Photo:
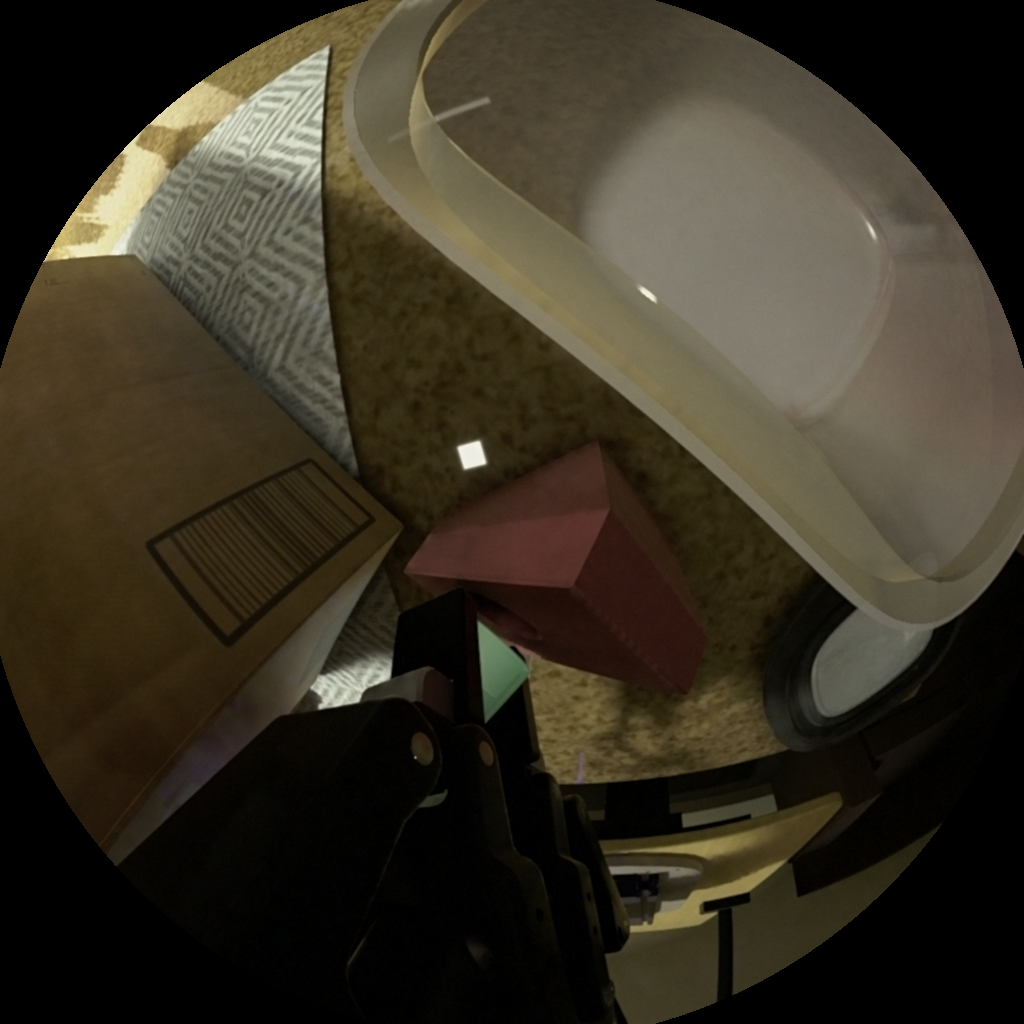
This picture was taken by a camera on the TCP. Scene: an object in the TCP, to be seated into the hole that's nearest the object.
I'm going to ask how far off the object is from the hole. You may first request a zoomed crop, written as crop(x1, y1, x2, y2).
crop(420, 520, 610, 710)
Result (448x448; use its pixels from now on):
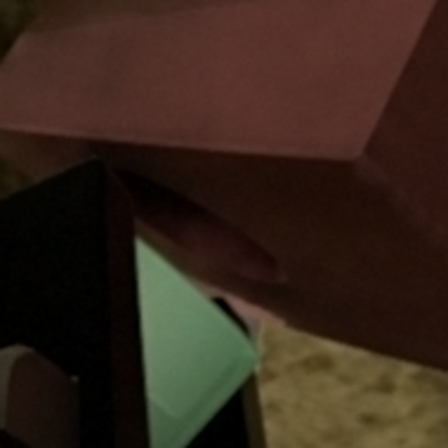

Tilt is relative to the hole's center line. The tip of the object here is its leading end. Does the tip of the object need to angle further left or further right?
Further left

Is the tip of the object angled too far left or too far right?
Too far right

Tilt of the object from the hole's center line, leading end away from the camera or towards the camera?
towards

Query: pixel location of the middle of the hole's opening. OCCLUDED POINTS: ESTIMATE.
(188, 227)

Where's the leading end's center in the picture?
(184, 291)

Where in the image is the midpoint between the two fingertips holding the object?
(109, 282)

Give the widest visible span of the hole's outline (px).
221 px

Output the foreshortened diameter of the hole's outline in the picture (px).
45 px

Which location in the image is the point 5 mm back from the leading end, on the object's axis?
(155, 322)

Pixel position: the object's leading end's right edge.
(262, 359)

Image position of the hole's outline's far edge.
(180, 245)

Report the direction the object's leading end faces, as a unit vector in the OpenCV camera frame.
[0.66, -0.65, 0.38]

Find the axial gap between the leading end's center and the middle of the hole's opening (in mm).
7.0 mm

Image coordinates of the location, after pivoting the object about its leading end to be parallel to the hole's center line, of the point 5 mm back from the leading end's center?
(163, 327)

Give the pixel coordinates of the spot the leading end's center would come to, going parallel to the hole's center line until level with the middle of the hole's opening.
(213, 241)
